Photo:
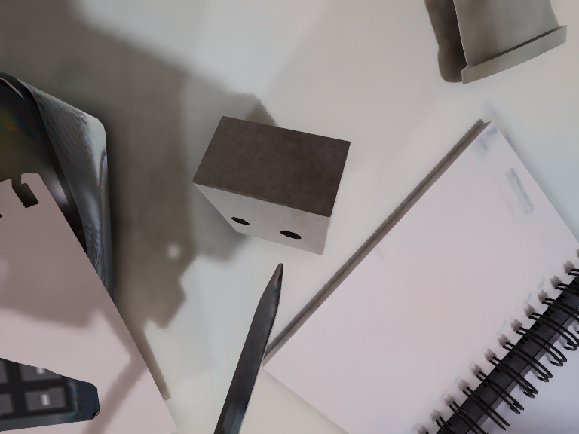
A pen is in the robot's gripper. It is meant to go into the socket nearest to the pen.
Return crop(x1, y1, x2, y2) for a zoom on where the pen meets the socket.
crop(210, 210, 360, 360)
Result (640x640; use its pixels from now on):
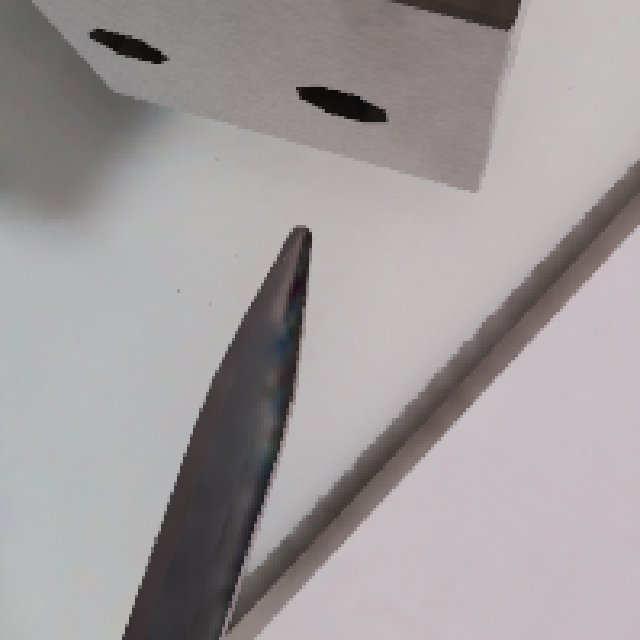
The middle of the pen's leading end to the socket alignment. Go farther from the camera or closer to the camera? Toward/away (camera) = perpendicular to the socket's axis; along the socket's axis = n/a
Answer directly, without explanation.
Farther
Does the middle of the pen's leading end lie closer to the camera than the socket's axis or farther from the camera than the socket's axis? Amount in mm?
3.5 mm closer
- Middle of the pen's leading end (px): (304, 226)
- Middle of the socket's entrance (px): (342, 104)
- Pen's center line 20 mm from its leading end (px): (230, 465)
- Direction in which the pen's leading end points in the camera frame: [0.29, -0.92, 0.27]
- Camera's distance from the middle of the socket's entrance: 10.4 cm
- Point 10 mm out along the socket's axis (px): (309, 208)
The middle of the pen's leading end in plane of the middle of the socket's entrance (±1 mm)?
No
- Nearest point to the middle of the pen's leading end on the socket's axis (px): (302, 231)
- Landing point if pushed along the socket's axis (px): (344, 95)
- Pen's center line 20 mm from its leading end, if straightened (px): (229, 465)
